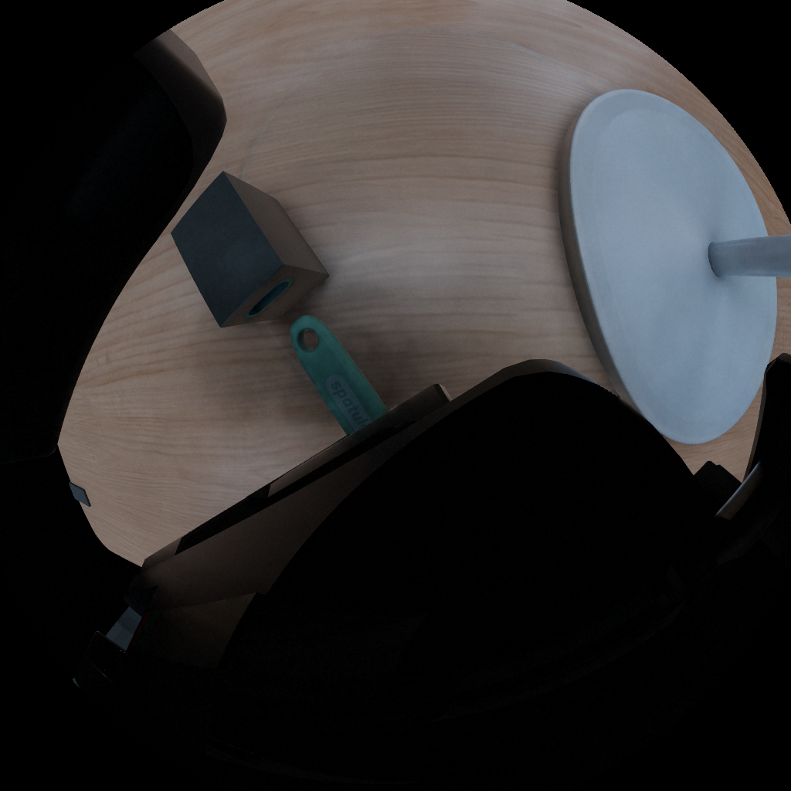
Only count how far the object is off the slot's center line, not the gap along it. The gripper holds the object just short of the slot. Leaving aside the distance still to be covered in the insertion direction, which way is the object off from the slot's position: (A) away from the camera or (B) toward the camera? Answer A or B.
A
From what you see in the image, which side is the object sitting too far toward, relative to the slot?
The right
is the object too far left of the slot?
no
